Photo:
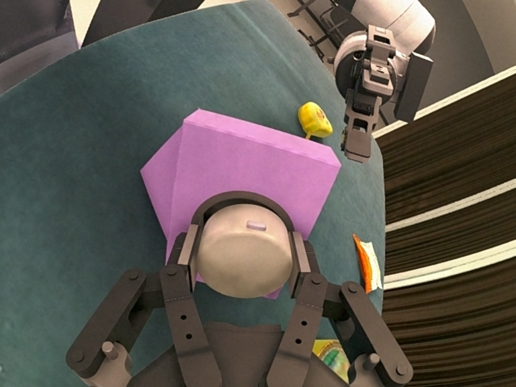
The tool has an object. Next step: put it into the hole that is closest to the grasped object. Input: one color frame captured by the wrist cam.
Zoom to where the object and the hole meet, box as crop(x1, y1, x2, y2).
crop(170, 150, 330, 310)
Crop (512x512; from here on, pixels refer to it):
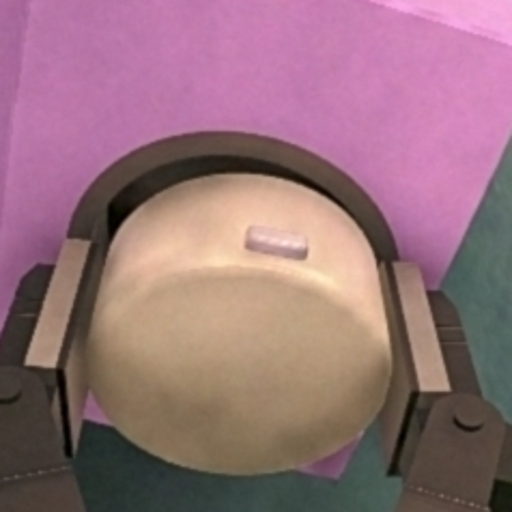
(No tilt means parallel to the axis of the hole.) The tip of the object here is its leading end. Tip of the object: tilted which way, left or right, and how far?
4.3° to the left
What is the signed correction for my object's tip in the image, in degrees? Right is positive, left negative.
4.3°
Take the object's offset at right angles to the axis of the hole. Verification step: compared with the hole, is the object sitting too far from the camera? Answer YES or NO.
NO
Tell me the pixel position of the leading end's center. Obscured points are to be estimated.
(240, 288)
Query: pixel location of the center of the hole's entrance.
(230, 280)
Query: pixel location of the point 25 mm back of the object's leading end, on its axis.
(237, 378)
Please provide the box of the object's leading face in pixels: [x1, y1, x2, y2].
[104, 172, 377, 382]
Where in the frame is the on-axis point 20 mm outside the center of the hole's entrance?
(218, 347)
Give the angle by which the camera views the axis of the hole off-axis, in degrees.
38.7°
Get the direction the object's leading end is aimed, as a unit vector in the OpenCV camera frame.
[-0.02, -0.50, 0.87]
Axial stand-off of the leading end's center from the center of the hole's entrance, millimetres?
3.4 mm
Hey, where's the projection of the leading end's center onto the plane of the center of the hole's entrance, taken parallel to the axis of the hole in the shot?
(242, 277)
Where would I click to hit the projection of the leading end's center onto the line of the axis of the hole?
(228, 291)
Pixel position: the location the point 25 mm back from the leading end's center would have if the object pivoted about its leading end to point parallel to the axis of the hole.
(227, 376)
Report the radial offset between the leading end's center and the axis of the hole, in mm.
2.7 mm
